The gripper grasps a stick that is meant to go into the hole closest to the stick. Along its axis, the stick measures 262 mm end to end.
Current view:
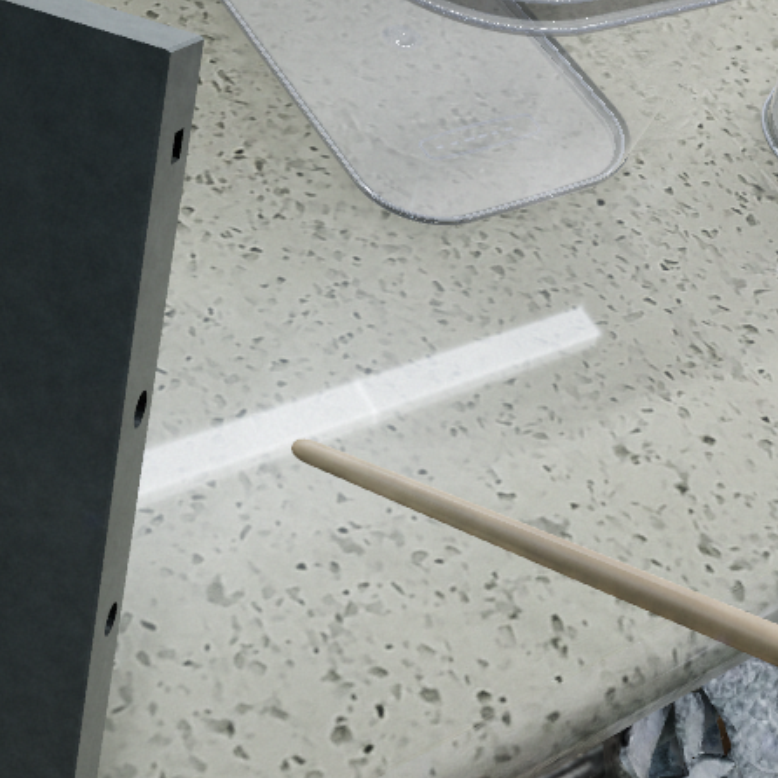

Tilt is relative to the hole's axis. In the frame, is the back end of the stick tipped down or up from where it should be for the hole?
down
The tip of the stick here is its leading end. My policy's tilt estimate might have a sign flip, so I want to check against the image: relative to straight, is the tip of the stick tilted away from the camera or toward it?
The tip is tilted away from the camera.
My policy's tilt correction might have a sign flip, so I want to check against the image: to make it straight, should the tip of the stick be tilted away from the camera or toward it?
The tip should be tilted toward the camera.
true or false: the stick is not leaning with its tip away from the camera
false
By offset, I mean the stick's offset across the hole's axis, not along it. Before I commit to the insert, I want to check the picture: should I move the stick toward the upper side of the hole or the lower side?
Move it toward the lower side in the picture.
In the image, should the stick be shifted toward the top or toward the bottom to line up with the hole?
Toward the bottom
